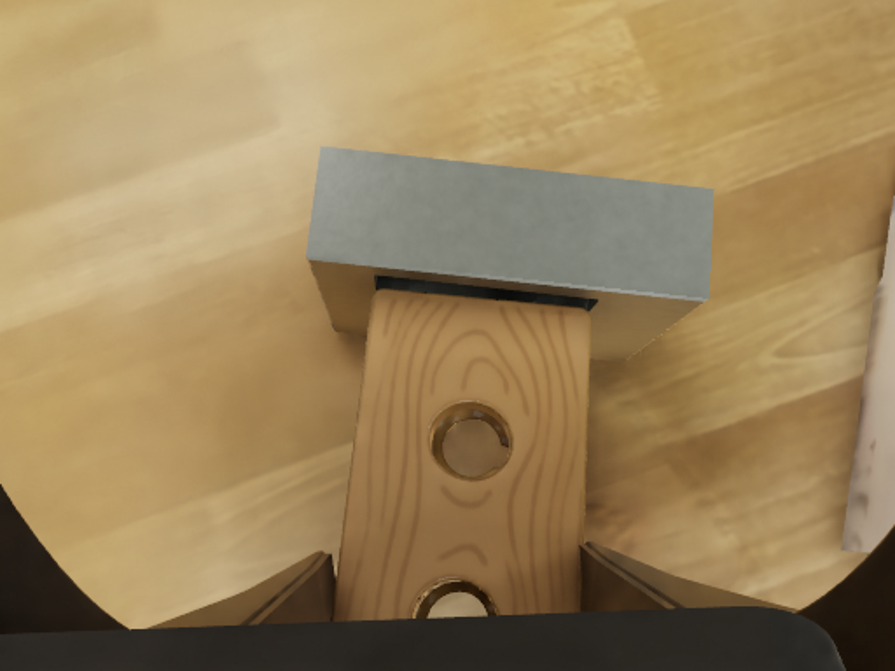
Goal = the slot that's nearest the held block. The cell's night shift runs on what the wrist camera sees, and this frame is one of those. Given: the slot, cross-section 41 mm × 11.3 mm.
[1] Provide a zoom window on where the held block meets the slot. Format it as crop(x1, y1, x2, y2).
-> crop(240, 110, 700, 570)
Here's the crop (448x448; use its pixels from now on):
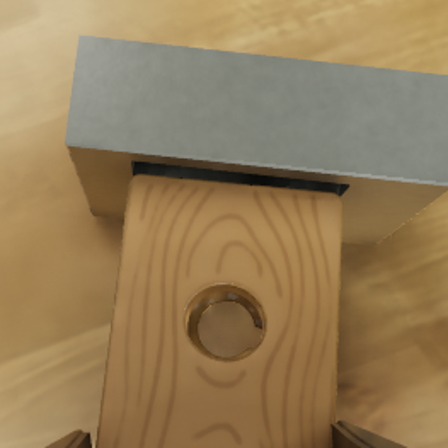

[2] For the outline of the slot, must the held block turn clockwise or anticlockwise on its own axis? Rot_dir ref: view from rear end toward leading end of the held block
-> clockwise

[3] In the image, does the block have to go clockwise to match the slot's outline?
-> Yes.

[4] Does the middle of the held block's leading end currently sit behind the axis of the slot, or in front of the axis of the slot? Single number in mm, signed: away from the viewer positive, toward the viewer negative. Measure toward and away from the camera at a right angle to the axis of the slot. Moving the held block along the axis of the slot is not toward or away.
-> 2.3

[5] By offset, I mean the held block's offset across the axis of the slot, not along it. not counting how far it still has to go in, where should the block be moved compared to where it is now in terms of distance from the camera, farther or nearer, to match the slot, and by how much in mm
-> nearer, 2.3 mm

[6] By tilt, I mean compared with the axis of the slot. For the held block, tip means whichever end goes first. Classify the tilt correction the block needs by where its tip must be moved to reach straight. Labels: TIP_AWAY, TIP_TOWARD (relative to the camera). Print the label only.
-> TIP_TOWARD
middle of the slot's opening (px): x=239, y=179
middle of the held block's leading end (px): x=235, y=186
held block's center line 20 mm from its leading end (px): x=226, y=287
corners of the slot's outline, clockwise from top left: x=130, y=160, x=351, y=184, x=339, y=197, x=132, y=175
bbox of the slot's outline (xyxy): [130, 160, 351, 197]
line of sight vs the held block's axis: 68.7 degrees
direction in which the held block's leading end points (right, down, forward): [0.09, -0.94, 0.33]
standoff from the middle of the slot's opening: 0.9 mm
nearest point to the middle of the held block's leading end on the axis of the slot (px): x=238, y=184
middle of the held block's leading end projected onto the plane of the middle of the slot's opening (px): x=235, y=182
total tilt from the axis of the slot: 7.3 degrees
